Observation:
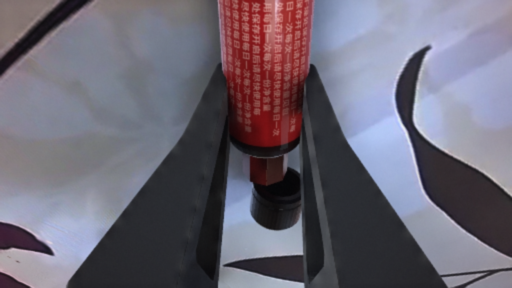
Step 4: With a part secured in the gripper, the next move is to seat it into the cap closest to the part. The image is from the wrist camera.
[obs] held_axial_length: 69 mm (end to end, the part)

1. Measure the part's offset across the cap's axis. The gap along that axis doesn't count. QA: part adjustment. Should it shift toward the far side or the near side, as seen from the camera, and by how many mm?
Far side, 3 mm
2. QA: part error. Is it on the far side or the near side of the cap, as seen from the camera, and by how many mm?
Near side, 3 mm
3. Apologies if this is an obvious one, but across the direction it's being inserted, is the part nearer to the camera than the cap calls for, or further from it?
nearer
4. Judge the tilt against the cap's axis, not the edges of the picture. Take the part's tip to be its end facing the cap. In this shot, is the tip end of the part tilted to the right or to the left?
It's tilted to the right.
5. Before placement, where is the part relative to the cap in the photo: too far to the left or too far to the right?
It's too far to the left.
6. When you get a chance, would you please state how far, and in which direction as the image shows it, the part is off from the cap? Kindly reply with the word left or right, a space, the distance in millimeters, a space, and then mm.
left 6 mm
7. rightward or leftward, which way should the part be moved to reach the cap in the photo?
rightward
